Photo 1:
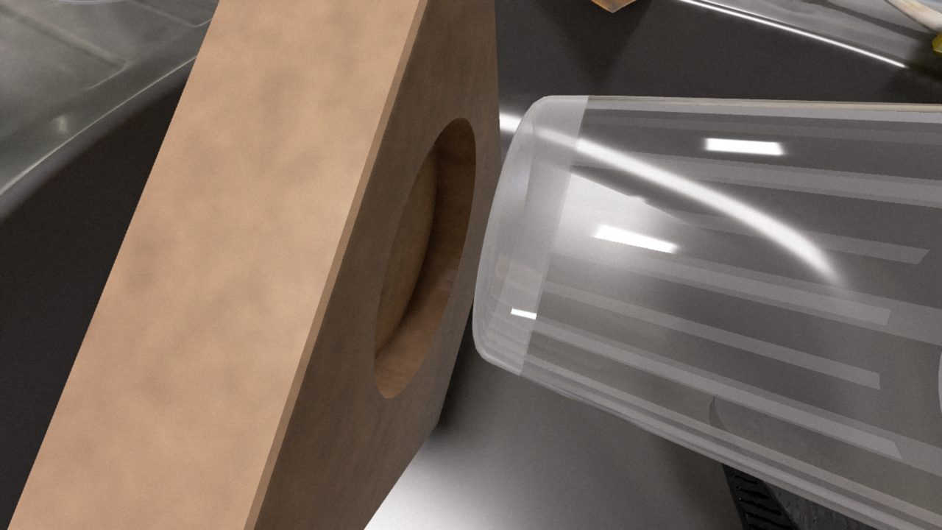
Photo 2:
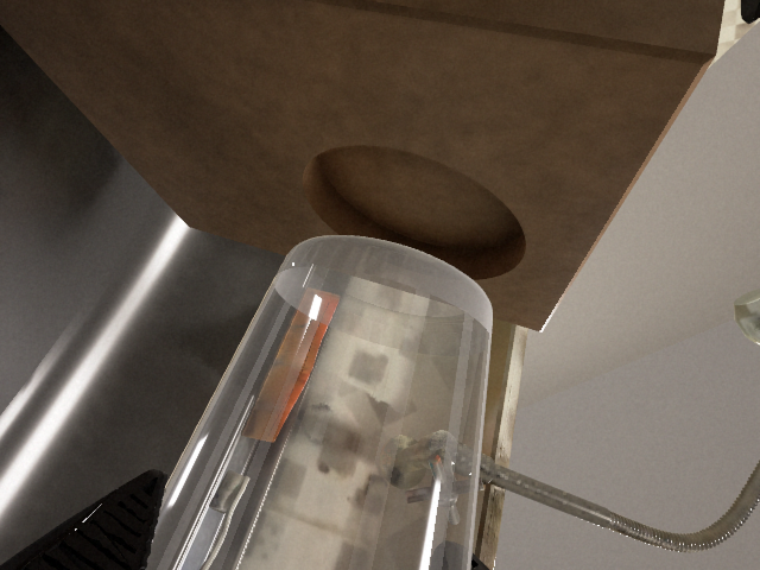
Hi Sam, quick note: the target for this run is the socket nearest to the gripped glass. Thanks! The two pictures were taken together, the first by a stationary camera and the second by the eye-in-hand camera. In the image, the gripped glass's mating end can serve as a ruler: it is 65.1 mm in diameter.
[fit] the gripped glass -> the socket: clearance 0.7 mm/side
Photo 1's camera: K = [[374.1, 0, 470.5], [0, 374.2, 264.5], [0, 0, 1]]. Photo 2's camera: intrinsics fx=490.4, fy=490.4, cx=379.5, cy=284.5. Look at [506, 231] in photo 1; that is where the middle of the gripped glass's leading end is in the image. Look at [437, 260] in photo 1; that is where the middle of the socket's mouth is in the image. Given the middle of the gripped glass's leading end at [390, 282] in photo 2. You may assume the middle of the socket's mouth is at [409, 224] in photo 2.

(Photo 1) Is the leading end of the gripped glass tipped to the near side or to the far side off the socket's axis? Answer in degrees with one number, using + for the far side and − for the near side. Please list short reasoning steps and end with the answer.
If it were straight, the gripped glass would be seen about 86° from end-on
It's seen about 82° from end-on
Its back end leans 86 - 82 = 4° to the near side, so its leading end points to the far side
Final answer: 4
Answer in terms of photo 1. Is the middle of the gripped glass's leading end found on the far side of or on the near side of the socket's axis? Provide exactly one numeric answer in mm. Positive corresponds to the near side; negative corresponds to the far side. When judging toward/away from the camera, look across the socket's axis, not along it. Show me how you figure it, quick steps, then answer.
Photo 1: leading end at [506, 231], socket at [437, 260]
Photo 2: leading end at [390, 282], socket at [409, 224]
Let g be the gap along the axis, d the offset away from photo 1's camera, and s the offset downward in photo 1
s ≈ -11.3 mm
In photo 1 it looks 14.7 mm out along the axis: 0.97 g + 0.22 d + 0.01 s = 14.7
In photo 2 it looks 1.0 mm across the axis (right is positive): -0.92 d - 0.39 s = 1.0
Solving: g = 14.4 mm, d = 3.7 mm
Final answer: -3.7
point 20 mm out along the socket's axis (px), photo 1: [516, 282]
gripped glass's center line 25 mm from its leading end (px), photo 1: [609, 254]
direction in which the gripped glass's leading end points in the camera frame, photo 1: [-0.95, -0.24, 0.21]
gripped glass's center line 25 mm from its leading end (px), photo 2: [367, 360]
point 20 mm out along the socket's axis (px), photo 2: [385, 284]
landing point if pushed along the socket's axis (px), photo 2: [406, 241]
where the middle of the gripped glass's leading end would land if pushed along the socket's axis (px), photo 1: [451, 217]
